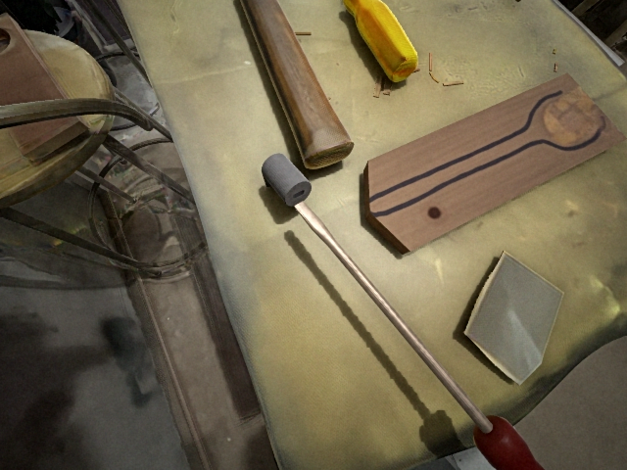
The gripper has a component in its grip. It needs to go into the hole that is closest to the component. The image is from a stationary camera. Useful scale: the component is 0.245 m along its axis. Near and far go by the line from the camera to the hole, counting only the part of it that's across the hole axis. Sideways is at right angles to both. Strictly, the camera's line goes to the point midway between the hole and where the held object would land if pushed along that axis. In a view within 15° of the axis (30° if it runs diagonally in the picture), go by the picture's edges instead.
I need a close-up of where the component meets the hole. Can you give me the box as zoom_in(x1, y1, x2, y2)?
zoom_in(240, 150, 340, 250)
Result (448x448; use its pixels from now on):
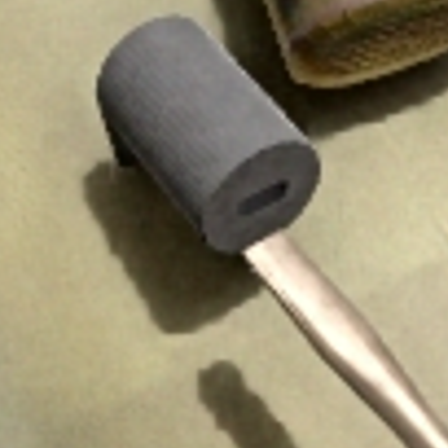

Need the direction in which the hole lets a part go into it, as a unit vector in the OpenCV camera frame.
[-0.57, -0.70, 0.42]

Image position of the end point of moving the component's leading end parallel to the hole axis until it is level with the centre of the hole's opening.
(225, 198)

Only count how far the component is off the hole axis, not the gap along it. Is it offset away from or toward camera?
Toward

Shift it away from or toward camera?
Away

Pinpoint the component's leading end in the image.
(263, 242)

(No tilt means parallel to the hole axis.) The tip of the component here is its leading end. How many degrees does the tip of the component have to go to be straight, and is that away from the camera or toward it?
11°, away from the camera

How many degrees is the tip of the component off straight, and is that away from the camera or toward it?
11°, toward the camera

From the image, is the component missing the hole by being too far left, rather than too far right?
Yes

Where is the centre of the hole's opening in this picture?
(263, 199)
